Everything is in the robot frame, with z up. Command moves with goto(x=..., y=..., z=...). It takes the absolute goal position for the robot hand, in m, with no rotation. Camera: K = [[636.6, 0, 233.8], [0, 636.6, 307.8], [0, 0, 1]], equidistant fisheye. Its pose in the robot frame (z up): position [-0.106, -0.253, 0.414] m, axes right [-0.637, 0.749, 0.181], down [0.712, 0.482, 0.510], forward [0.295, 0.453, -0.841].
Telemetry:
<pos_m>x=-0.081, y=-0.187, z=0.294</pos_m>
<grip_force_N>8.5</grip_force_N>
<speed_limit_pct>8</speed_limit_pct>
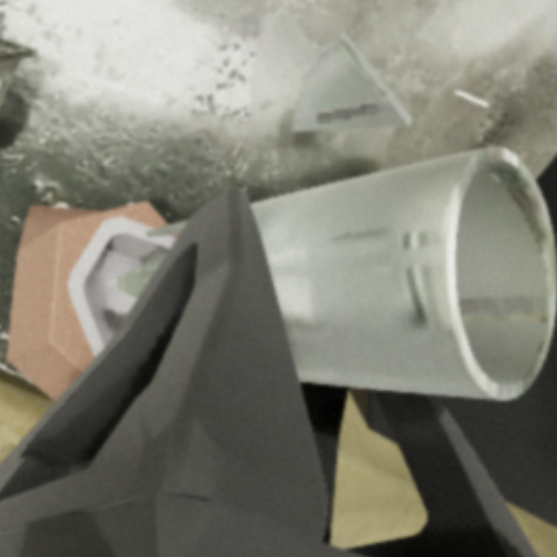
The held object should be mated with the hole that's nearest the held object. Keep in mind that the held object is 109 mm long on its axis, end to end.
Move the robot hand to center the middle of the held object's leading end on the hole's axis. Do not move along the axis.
goto(x=-0.081, y=-0.187, z=0.294)
